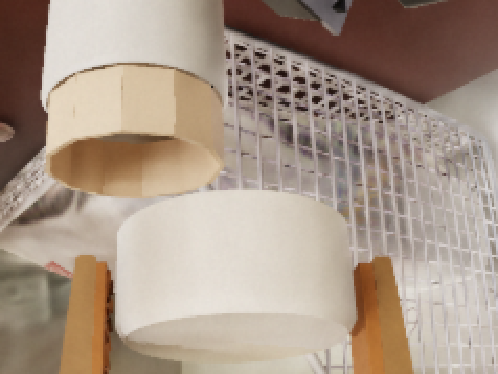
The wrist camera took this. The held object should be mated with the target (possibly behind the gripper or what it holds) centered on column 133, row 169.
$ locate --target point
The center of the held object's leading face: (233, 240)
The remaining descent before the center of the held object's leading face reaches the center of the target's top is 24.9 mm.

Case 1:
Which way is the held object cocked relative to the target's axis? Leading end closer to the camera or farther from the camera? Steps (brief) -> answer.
If it were straight, the held object would be seen about 75° from end-on
It's seen about 68° from end-on
Its back end leans 75 - 68 = 7° closer to the camera, so its leading end points farther from the camera
=> Farther
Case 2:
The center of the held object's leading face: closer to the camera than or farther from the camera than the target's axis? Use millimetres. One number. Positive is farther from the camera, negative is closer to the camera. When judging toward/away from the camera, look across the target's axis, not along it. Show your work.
Leading end at (233, 240), target at (133, 169)
Gap along the axis ≈ 24.9 mm
Pushed straight on, it lands at (228, 138)
Its miss has a component of 29.0 px closer to the camera
Scale that way ≈ 1.58 px/mm
Offset = 29.0 / 1.58 = 18.4 mm
=> -18.4
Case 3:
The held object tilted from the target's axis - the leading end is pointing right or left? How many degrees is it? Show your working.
Leading end at (233, 240)
20 mm back along its center line: (236, 327)
If it were straight, that would be at (236, 329)
The difference has a component of 1.2 px left
At about 4.64 px/mm, that's 1.2 / 4.64 = 0.3 mm
Its back end leans asin(0.3 / 20) = 1° that way, so its leading end points right
=> Right, 1 degree
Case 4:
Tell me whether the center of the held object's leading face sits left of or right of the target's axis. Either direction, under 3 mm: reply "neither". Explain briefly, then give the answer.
Leading end at (233, 240), target at (133, 169)
Gap along the axis ≈ 24.9 mm
Pushed straight on, it lands at (228, 138)
Its miss has a component of 95.2 px right
Scale that way ≈ 4.02 px/mm
Offset = 95.2 / 4.02 = 23.7 mm
=> Right
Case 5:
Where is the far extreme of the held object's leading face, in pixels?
(225, 276)
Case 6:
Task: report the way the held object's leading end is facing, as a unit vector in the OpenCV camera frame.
[-0.01, -0.92, 0.40]
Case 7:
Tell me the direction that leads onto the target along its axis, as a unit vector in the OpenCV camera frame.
[-0.02, -0.96, 0.29]
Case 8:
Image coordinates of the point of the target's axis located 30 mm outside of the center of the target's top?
(133, 281)
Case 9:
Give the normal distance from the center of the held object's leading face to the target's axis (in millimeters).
30.0 mm
